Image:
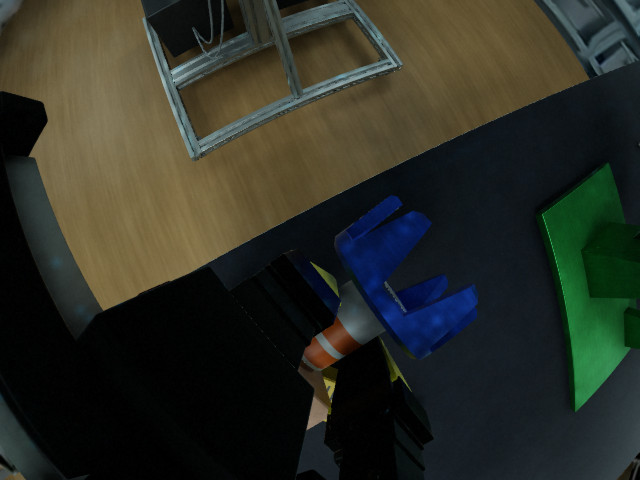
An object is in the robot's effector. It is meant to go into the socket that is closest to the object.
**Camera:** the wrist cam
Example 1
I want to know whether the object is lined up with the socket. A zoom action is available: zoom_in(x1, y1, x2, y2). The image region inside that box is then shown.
zoom_in(210, 200, 490, 480)
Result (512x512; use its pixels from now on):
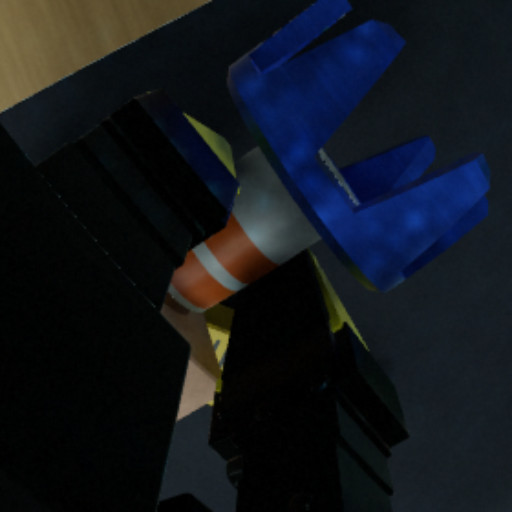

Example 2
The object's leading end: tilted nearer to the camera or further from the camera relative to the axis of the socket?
Further

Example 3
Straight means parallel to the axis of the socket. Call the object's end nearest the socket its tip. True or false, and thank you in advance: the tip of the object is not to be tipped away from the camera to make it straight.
True

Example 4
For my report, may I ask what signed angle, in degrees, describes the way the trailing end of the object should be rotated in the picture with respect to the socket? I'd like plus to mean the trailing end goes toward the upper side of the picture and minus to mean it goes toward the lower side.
+3°

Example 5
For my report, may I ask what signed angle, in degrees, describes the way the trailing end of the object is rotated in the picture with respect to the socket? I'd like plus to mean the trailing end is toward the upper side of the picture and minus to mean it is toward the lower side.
-3°
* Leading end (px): (175, 266)
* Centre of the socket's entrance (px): (152, 264)
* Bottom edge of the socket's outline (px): (189, 313)
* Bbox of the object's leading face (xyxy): [140, 221, 207, 313]
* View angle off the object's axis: 68 deg
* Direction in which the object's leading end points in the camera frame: [-0.79, 0.59, 0.14]
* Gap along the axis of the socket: 4.3 mm
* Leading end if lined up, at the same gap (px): (167, 254)
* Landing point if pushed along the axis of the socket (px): (160, 277)
